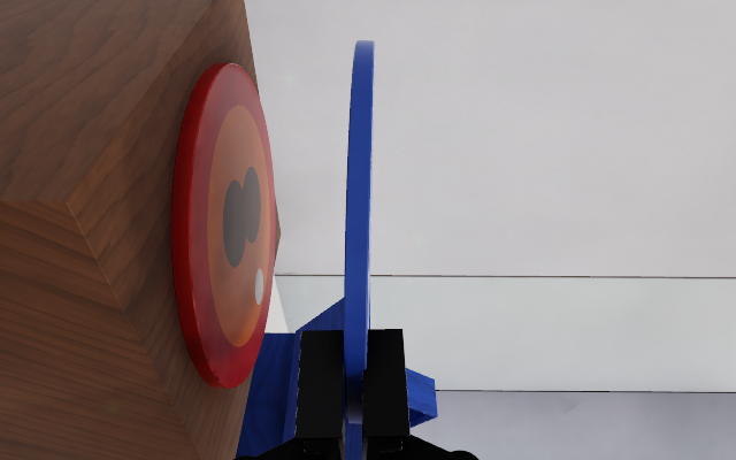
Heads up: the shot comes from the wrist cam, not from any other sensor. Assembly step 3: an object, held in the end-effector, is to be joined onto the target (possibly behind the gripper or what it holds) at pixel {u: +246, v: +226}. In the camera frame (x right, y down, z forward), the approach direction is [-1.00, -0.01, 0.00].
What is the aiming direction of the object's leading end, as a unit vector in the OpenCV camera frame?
[-1.00, -0.02, 0.01]
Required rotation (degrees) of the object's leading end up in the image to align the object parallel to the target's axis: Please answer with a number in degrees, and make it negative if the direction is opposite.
-1.0
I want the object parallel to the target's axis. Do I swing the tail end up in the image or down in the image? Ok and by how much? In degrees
up, 1.0°
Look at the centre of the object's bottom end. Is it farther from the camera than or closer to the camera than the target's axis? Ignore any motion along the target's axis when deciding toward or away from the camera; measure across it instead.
closer
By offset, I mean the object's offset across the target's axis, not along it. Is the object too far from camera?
No
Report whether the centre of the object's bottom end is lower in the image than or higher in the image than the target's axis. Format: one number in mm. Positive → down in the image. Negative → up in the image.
+1.3
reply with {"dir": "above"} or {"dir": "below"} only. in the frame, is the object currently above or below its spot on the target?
{"dir": "below"}
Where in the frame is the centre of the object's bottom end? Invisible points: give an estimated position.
(355, 231)
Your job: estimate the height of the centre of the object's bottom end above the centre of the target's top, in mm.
33.1 mm
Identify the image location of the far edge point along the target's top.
(275, 226)
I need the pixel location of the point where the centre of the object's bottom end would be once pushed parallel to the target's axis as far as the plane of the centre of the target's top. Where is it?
(226, 230)
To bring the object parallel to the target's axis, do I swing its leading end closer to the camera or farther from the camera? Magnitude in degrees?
closer, 0.3°
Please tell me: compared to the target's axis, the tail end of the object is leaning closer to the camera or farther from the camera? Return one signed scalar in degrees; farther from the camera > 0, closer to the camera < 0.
-0.3
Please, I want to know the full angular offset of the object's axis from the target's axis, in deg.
1.0°
